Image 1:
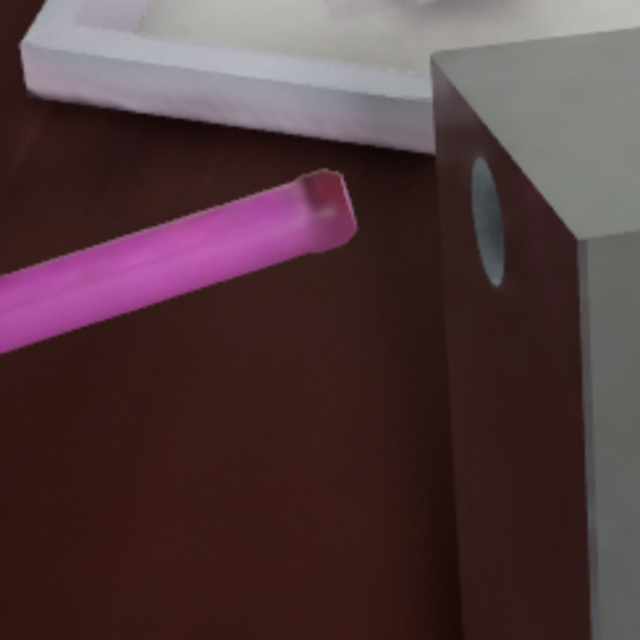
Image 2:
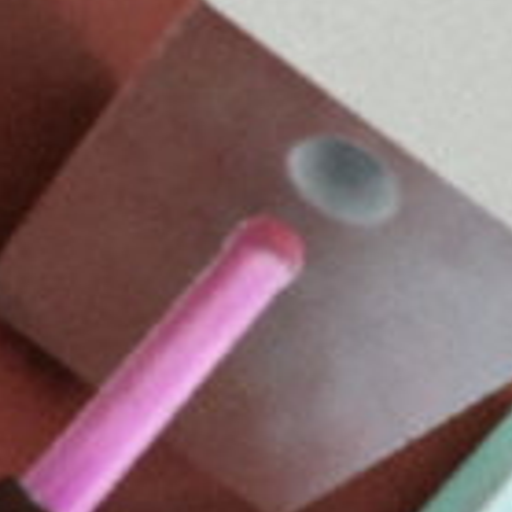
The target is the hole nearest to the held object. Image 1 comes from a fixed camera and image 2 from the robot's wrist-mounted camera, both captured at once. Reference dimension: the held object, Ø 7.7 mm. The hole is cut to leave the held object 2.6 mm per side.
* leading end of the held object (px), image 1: (348, 201)
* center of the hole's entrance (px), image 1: (487, 221)
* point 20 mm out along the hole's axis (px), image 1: (289, 251)
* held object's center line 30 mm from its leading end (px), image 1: (55, 296)
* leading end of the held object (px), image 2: (279, 235)
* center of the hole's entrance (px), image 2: (341, 180)
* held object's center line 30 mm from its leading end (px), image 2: (104, 440)
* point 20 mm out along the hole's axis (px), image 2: (265, 307)
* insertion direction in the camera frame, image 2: [0.50, -0.69, 0.52]
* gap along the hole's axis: 13 mm
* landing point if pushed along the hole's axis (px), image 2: (331, 152)
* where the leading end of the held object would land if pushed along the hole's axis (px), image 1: (478, 182)
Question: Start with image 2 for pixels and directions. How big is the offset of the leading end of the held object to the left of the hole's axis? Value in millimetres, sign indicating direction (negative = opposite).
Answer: 3
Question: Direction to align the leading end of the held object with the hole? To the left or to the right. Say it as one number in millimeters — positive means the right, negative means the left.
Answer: 3
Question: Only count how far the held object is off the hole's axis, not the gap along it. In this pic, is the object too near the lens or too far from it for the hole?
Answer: Too near
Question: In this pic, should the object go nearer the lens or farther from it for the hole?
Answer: Farther
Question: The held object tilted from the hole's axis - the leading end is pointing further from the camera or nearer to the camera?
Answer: nearer
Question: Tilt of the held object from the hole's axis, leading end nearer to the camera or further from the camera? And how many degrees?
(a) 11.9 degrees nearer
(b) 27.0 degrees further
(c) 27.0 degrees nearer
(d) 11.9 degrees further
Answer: a
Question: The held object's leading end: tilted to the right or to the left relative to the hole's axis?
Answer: right
